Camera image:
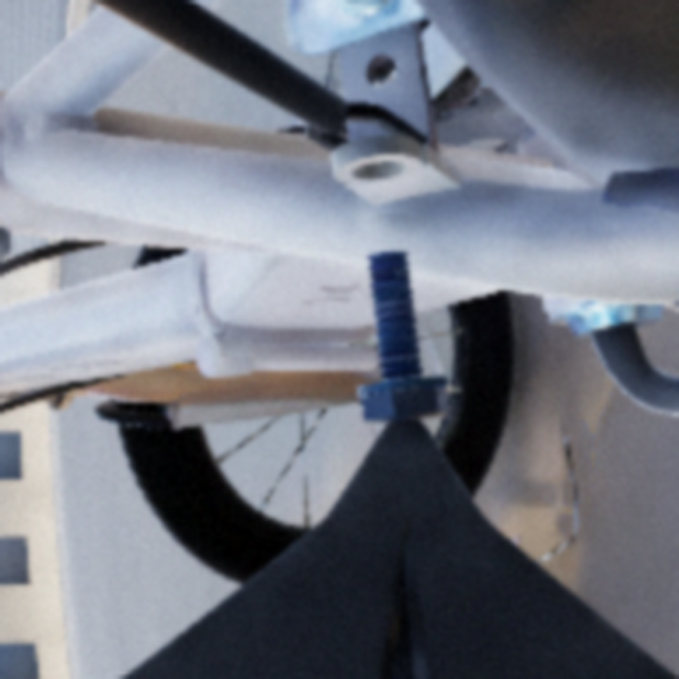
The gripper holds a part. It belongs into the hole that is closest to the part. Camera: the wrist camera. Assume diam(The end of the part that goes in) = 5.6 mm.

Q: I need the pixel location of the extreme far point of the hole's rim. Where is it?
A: [379, 179]
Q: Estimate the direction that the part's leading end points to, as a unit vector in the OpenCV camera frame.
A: [-0.11, -0.92, 0.36]
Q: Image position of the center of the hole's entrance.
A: [378, 170]
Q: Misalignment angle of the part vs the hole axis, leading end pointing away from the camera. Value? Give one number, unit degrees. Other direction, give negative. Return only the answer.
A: -2
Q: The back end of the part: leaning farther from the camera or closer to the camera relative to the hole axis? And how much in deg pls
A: Farther, 2 degrees
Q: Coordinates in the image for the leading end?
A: [387, 255]
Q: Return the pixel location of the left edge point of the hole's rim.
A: [351, 173]
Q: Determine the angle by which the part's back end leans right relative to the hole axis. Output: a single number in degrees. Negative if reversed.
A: 1
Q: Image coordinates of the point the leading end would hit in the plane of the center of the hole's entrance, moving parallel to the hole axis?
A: [379, 178]
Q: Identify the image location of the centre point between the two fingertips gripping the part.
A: [404, 457]
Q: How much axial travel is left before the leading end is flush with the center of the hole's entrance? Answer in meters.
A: 0.0110 m
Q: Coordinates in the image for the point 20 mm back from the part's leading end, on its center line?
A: [405, 404]
